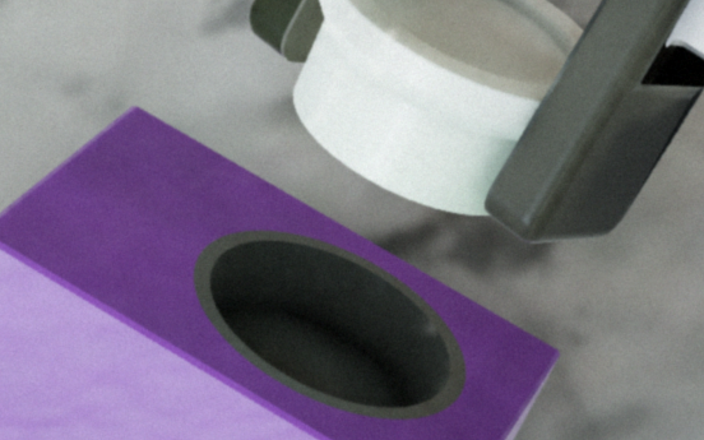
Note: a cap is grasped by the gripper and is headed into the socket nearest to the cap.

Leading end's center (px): (409, 141)
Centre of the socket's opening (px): (330, 321)
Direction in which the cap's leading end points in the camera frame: [-0.37, 0.84, 0.41]
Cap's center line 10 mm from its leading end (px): (445, 68)
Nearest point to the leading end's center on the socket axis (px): (408, 165)
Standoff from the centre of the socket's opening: 22.4 mm
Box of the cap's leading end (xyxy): [292, 70, 526, 216]
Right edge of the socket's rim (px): (447, 380)

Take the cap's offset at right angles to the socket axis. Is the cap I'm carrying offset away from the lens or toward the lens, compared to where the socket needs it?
It's offset away from the lens.

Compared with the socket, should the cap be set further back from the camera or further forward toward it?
Further forward

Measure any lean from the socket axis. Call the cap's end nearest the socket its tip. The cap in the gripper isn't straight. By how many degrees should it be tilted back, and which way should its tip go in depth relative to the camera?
2°, tip away from the camera

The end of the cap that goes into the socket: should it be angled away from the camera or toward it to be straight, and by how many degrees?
Away from the camera, 2°
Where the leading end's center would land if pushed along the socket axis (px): (333, 295)
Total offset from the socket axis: 5.5 mm
